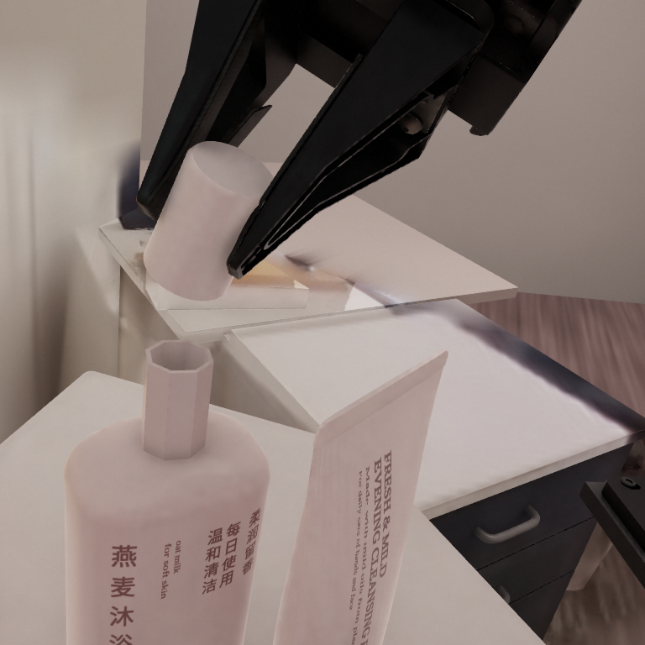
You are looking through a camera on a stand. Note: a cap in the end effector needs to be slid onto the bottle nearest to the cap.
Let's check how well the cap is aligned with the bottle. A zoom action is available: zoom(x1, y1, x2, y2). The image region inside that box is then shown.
zoom(70, 80, 410, 420)
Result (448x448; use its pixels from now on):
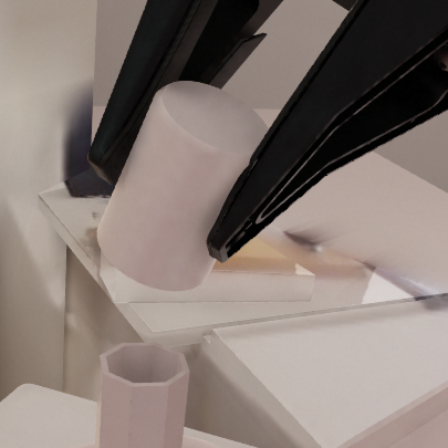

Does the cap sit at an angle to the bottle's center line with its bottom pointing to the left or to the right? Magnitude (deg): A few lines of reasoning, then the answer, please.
Bottom at (155, 248)
30 mm back along its center line: (206, 141)
If it were straight, that would be at (165, 114)
The difference has a component of 41.8 px to the right
At about 5.01 px/mm, that's 41.8 / 5.01 = 8.3 mm
Its tail end leans asin(8.3 / 30) = 16° that way, so its bottom points to the left
Answer: Left, 16°

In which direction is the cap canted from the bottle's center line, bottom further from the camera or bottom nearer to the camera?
Further

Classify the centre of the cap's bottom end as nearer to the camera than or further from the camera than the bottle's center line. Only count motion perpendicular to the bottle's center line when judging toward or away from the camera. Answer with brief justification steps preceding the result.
Bottom at (155, 248), bottle at (144, 363)
Gap along the axis ≈ 26.5 mm
Pushed straight on, it lands at (146, 353)
Its miss has a component of 10.7 px further from the camera
Scale that way ≈ 2.17 px/mm
Offset = 10.7 / 2.17 = 4.9 mm
Answer: Further

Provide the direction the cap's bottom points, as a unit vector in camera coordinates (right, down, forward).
[-0.46, 0.67, 0.58]

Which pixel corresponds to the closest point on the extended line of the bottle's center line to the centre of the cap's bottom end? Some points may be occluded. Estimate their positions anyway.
(153, 257)

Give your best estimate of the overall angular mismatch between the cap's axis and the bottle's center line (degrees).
22°
